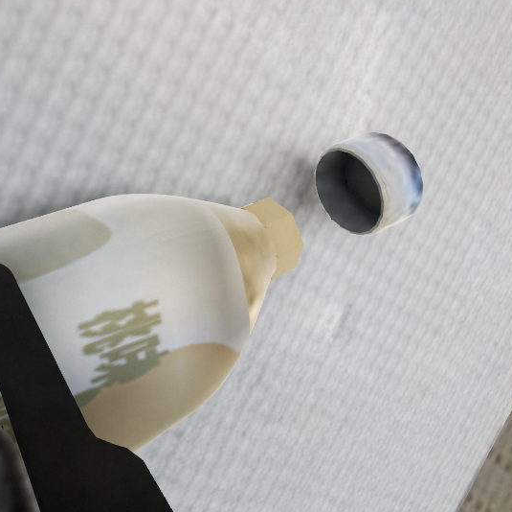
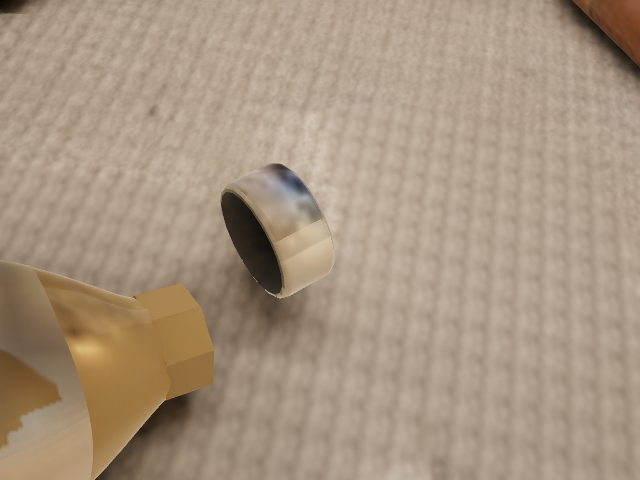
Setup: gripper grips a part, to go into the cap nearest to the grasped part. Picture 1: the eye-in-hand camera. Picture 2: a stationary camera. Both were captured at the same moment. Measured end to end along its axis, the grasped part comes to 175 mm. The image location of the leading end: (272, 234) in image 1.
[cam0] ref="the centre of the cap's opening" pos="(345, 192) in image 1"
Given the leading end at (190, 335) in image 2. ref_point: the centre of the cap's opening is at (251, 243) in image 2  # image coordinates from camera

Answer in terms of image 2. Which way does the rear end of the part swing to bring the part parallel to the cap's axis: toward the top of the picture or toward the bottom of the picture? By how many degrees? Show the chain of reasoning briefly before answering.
Leading end at (190, 335)
30 mm back along its center line: (81, 370)
If it were straight, that would be at (88, 392)
The difference has a component of 22.9 px toward the top of the picture
At about 3.91 px/mm, that's 22.9 / 3.91 = 5.9 mm
Its rear end leans asin(5.9 / 30) = 11° that way, so its leading end points toward the bottom of the picture
=> Down, 11°
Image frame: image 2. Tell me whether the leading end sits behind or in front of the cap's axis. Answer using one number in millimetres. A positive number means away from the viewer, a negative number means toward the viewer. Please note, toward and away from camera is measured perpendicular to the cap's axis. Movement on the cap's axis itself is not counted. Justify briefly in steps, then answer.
Image 2: leading end at (190, 335), cap at (251, 243)
Image 1: leading end at (272, 234), cap at (345, 192)
Let g be the gap along the axis, d the offset away from image 2's camera, and s the offset downward in image 2
s ≈ 14.5 mm
In image 2 it looks 26.2 mm out along the axis: 0.96 g + 0.29 d - 0.01 s = 26.2
In image 1 it looks 3.9 mm across the axis (down is positive): -0.79 d + 0.61 s = 3.9
Solving: g = 25.6 mm, d = 6.3 mm
=> 6.3
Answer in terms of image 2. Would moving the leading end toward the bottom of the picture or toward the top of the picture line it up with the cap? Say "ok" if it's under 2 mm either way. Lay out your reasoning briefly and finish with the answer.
Leading end at (190, 335), cap at (251, 243)
Gap along the axis ≈ 25.7 mm
Pushed straight in, it lands at (269, 292)
Its miss has a component of 51.6 px toward the bottom of the picture
Scale that way ≈ 3.55 px/mm
Offset = 51.6 / 3.55 = 14.5 mm
=> Up
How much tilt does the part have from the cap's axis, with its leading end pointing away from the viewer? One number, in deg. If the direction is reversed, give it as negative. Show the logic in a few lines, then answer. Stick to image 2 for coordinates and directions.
If it were straight, the part would be seen about 80° from end-on
It's seen about 71° from end-on
Its rear end leans 80 - 71 = 9° toward the viewer, so its leading end points away from the viewer
=> 9
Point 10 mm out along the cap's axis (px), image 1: (322, 202)
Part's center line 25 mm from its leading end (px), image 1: (222, 257)
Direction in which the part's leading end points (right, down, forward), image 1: [0.83, -0.31, 0.45]
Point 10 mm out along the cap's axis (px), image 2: (219, 259)
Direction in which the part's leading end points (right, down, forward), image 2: [0.83, -0.22, 0.51]
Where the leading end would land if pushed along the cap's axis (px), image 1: (326, 210)
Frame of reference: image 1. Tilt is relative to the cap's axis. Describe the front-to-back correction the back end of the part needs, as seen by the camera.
Leaning away from the camera
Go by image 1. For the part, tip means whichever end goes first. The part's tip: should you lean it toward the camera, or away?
toward
